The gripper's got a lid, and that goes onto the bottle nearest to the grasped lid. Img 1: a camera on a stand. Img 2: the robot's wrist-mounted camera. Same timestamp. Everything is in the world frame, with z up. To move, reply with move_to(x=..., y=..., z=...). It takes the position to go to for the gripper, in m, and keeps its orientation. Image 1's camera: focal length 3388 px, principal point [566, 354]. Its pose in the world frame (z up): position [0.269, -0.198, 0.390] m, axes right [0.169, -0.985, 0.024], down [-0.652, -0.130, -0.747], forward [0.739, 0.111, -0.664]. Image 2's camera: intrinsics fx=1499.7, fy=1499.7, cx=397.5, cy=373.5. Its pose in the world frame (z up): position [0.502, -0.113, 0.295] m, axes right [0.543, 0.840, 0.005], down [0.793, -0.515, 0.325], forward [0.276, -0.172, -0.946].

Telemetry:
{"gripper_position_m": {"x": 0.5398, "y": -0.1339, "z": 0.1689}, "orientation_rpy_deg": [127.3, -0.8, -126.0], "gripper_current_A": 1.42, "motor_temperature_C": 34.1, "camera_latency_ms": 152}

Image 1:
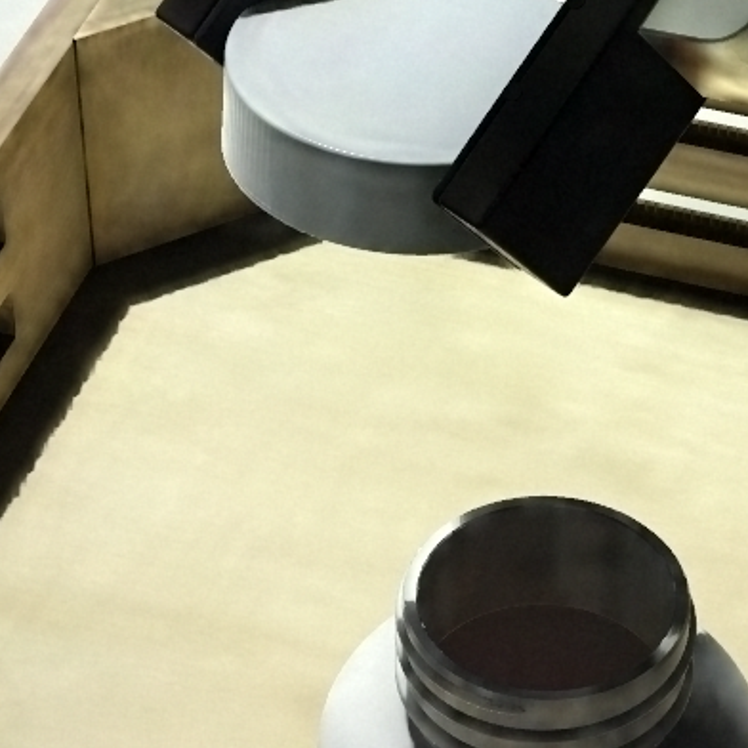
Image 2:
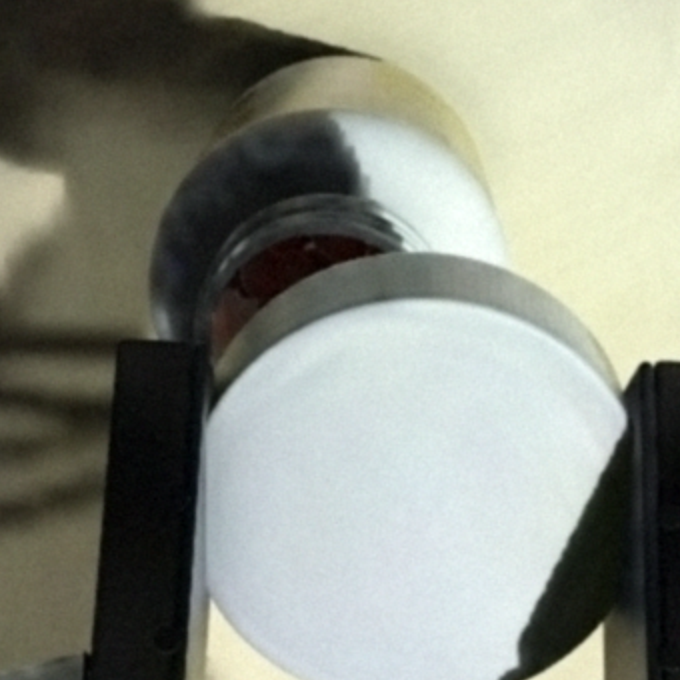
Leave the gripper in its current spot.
move_to(x=0.5398, y=-0.1339, z=0.1689)
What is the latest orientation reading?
[127.3, -0.8, -126.0]
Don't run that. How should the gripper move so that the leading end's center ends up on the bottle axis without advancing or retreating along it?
move_to(x=0.5429, y=-0.1495, z=0.1689)
